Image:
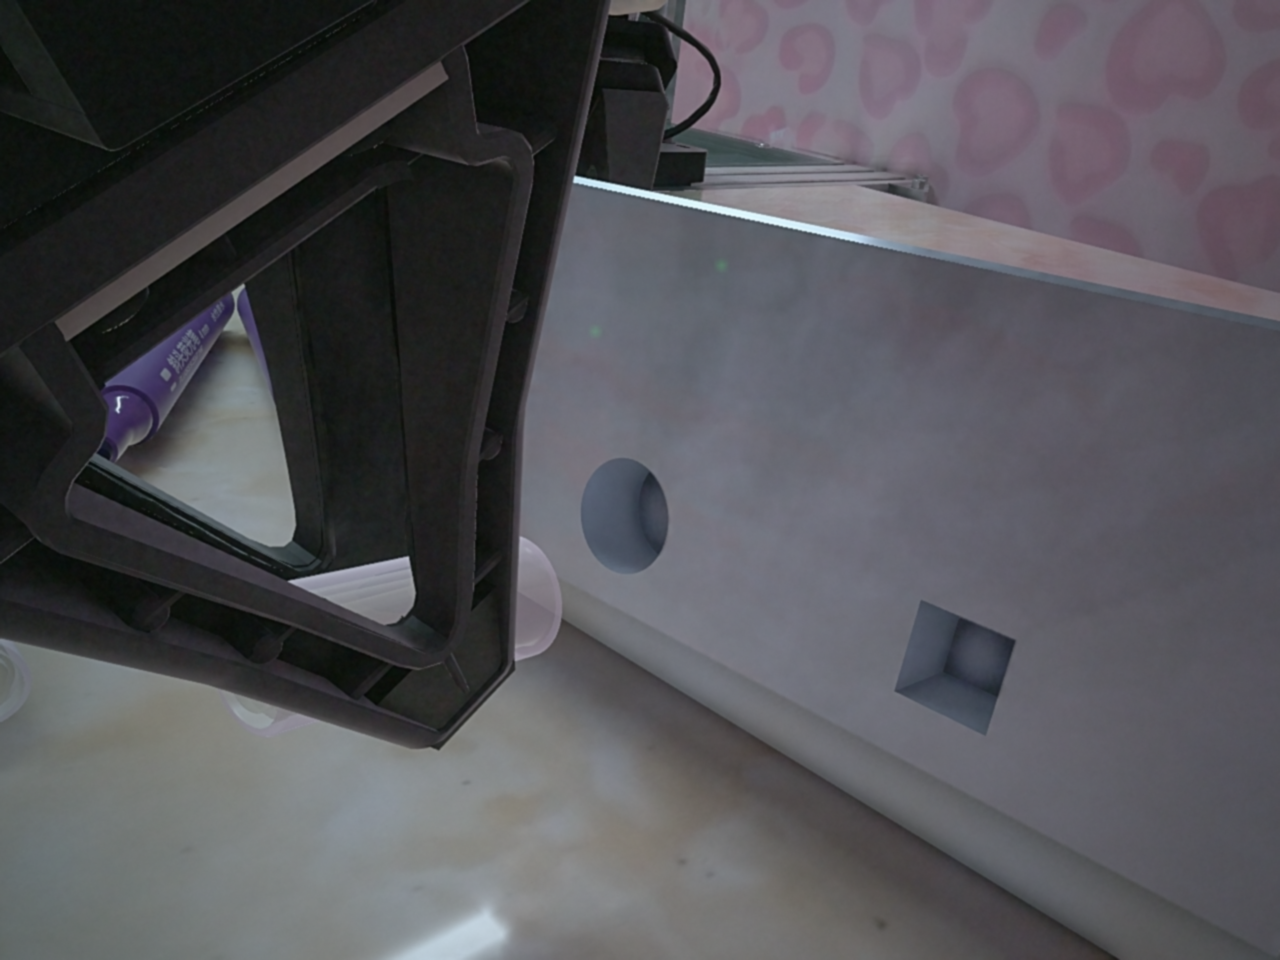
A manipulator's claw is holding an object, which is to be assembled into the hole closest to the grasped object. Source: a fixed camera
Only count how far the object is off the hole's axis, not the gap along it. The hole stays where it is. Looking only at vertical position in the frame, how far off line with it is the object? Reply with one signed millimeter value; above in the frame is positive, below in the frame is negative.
-8.6 mm
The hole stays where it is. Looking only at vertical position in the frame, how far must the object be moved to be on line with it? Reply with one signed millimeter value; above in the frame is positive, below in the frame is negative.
+8.6 mm
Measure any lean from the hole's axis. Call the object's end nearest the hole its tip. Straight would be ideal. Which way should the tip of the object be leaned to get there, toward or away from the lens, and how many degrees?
Away from the lens, 2°
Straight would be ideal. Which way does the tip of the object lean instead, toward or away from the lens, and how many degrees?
Toward the lens, 2°
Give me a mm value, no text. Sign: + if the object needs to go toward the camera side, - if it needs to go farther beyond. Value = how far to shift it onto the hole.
-3.7
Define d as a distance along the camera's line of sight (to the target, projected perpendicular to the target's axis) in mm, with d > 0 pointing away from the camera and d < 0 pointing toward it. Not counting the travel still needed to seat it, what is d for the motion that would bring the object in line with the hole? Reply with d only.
3.7
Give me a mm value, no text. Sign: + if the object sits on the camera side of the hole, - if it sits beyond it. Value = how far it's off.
3.7
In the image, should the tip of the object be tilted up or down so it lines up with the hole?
down
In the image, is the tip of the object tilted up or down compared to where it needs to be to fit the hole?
up
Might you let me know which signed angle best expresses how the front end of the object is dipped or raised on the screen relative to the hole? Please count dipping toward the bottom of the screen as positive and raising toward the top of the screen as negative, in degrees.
-4°
